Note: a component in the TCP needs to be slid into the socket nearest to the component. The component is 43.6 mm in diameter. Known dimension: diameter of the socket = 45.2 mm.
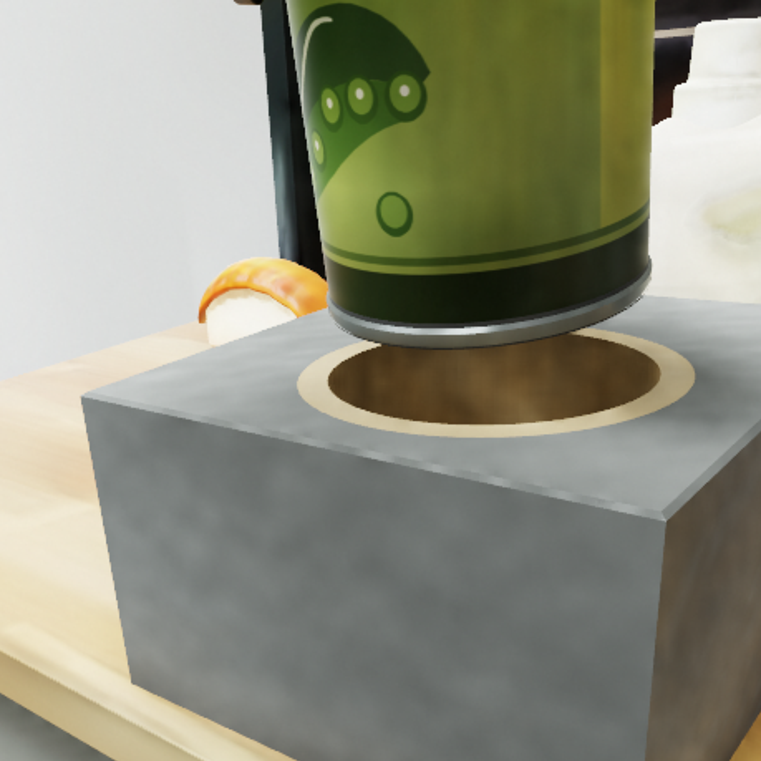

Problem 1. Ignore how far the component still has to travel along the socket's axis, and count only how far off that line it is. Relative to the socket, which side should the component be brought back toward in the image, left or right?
Right
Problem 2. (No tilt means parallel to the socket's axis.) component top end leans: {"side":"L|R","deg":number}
{"side":"L","deg":3.5}
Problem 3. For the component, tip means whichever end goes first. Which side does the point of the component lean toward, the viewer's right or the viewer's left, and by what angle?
The viewer's right, 3.5°
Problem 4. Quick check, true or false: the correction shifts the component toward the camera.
True
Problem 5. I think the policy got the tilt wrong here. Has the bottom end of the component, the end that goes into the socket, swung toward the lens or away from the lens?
away
